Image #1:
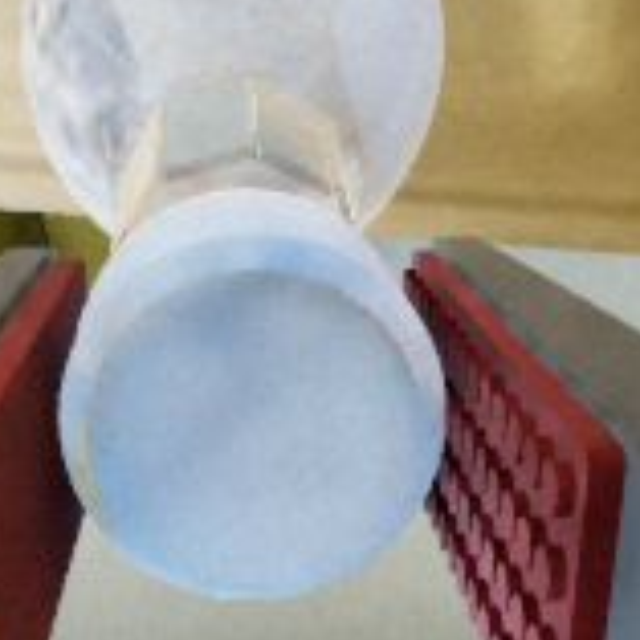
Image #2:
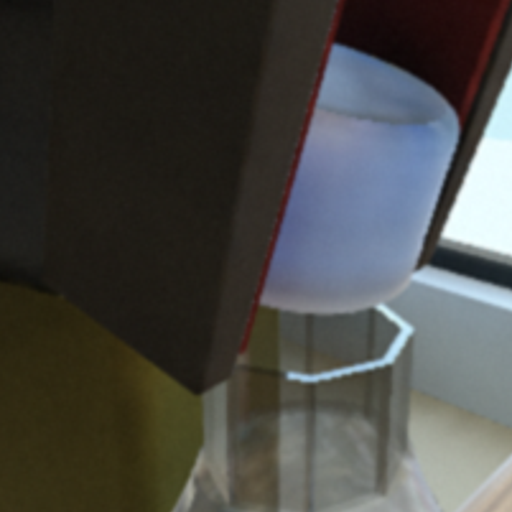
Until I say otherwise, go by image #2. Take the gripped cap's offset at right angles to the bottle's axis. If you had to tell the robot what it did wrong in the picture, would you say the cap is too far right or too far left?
I'd say it's too far left.

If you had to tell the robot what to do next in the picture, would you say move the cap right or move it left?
I'd say move it right.

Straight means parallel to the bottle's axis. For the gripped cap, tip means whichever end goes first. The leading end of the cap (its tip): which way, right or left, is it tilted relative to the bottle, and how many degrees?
Left, 13°

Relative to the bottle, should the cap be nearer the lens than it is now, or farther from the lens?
Nearer

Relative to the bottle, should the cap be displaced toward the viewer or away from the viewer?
Toward the viewer

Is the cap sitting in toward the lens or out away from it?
out

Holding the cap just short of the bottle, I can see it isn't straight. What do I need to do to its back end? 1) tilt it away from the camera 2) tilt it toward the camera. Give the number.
1

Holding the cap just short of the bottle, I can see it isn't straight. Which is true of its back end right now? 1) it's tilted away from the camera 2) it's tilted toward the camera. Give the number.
2

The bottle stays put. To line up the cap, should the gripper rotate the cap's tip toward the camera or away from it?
Rotate the tip 12° toward the camera.
